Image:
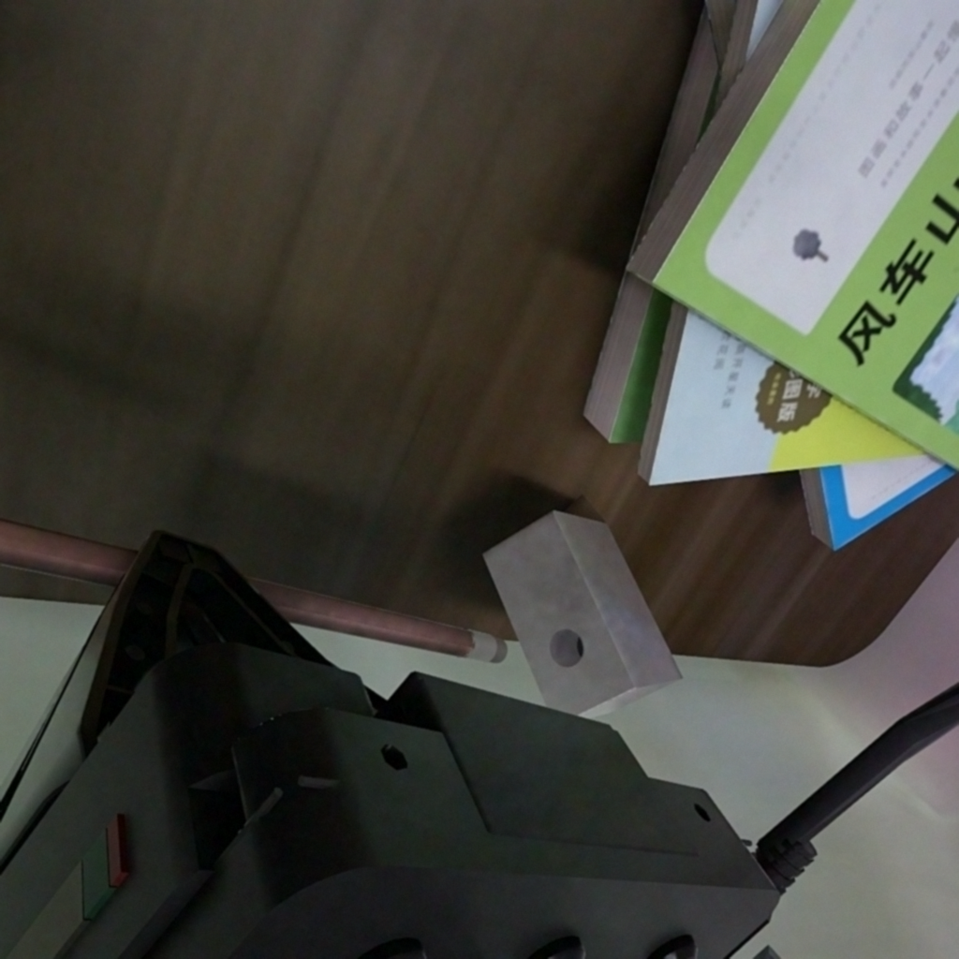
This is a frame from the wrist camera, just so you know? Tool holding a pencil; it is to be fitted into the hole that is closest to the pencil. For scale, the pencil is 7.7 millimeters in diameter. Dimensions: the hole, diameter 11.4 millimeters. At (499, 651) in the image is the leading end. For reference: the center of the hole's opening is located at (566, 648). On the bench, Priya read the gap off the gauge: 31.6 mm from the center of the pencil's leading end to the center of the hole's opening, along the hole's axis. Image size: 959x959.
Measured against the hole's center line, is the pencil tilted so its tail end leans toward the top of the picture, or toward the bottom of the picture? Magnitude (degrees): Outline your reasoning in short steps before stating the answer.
Leading end at (499, 651)
50 mm back along its center line: (365, 621)
If it were straight, that would be at (386, 659)
The difference has a component of 40.4 px toward the top of the picture
At about 4.48 px/mm, that's 40.4 / 4.48 = 9.0 mm
Its tail end leans asin(9.0 / 50) = 10° that way, so its leading end points toward the bottom of the picture
Answer: Up, 10°

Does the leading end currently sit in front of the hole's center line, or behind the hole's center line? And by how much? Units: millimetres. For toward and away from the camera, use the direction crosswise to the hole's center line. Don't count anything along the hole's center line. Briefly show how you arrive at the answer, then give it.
Leading end at (499, 651), hole at (566, 648)
Gap along the axis ≈ 31.6 mm
Pushed straight in, it lands at (551, 647)
Its miss has a component of 15.2 px away from the viewer
Scale that way ≈ 2.92 px/mm
Offset = 15.2 / 2.92 = 5.2 mm
Answer: Behind, 5.2 mm

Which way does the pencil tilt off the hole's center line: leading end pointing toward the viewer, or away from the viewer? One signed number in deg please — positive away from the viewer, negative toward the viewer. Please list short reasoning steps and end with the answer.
If it were straight, the pencil would be seen about 30° from end-on
It's seen about 39° from end-on
Its tail end leans 39 - 30 = 9° away from the viewer, so its leading end points toward the viewer
Answer: -9
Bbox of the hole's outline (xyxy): [549, 629, 583, 667]
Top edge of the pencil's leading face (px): (500, 638)
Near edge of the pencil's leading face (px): (509, 650)
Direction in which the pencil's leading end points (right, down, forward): [0.64, 0.29, 0.71]
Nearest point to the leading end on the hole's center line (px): (516, 652)
